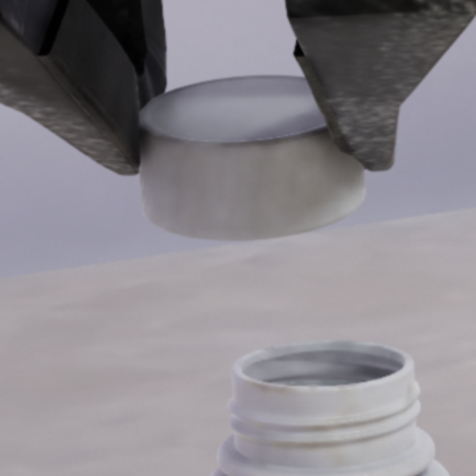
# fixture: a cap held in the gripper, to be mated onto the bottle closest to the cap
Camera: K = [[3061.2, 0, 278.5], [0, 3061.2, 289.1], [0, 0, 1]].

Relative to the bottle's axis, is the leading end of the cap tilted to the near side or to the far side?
Far side
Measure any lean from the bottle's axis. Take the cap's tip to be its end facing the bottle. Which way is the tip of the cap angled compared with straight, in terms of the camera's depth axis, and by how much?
Away from the camera, 7°
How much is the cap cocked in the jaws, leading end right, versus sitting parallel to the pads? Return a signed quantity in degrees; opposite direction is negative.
0
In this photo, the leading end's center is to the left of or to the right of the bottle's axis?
Left
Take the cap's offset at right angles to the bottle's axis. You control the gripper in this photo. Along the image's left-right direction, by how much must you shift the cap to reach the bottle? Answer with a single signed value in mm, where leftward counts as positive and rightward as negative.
-8.2 mm
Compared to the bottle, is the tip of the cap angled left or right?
Right.
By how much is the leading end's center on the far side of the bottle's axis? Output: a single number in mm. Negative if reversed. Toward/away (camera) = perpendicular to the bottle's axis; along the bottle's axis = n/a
-10.6
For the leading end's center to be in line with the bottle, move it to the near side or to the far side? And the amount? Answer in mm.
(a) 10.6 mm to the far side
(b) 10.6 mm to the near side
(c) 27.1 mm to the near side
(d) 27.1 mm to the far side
a
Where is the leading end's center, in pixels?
(253, 201)
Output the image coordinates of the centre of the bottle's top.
(322, 363)
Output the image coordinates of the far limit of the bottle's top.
(320, 339)
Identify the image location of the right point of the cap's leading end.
(365, 194)
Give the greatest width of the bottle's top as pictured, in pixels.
182
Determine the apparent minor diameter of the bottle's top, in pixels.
49
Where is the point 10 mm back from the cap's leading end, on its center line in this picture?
(248, 127)
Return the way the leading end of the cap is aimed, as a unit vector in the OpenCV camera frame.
[0.07, 0.93, 0.36]
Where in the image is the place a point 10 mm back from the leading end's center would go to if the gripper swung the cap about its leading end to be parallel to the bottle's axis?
(250, 125)
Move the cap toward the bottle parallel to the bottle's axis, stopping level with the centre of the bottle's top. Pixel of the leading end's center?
(261, 387)
